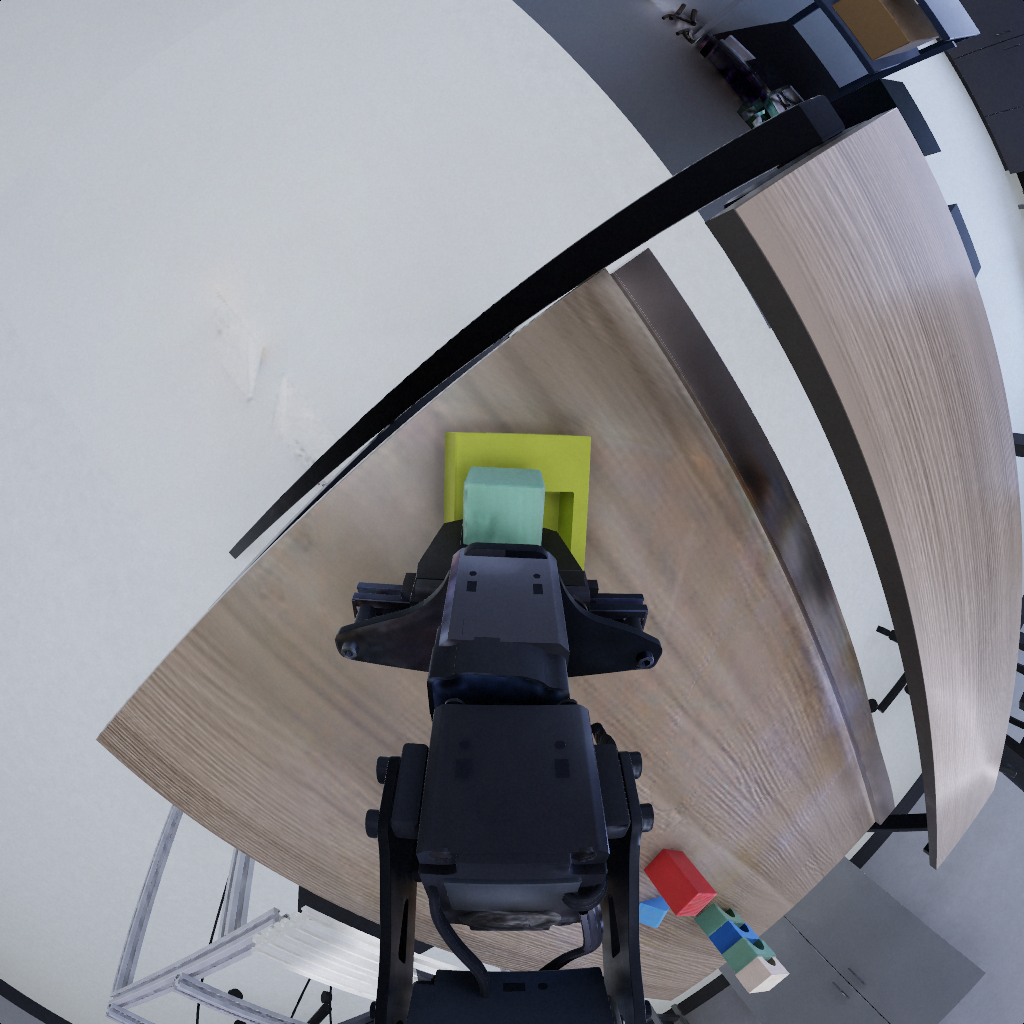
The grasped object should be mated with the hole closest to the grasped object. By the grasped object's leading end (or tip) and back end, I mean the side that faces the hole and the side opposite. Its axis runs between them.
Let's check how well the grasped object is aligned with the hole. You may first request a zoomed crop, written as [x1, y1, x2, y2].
[260, 360, 590, 690]
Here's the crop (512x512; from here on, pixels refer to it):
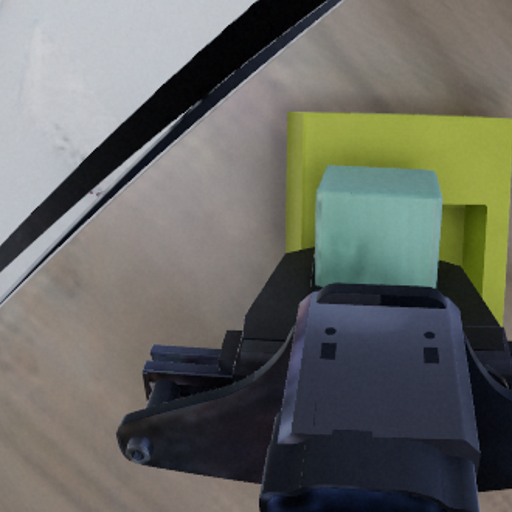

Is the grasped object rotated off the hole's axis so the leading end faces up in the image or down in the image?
up

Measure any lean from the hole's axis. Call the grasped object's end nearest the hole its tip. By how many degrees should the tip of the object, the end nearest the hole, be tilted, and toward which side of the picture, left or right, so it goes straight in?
15° to the left

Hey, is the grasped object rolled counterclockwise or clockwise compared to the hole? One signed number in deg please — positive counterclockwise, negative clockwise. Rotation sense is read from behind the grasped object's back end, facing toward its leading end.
0

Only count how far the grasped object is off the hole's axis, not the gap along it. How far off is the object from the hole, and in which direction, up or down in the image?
14.3 mm up

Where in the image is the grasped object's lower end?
(376, 276)

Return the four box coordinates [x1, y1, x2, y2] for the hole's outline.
[377, 203, 487, 416]

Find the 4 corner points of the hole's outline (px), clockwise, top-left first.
(383, 204), (487, 203), (475, 407), (377, 416)

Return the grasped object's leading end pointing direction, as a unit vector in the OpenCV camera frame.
[-0.01, -0.29, 0.96]

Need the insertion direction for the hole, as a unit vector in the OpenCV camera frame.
[-0.28, -0.17, 0.95]

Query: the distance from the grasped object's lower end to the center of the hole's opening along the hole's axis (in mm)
9.7

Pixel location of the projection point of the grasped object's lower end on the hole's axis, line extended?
(442, 320)
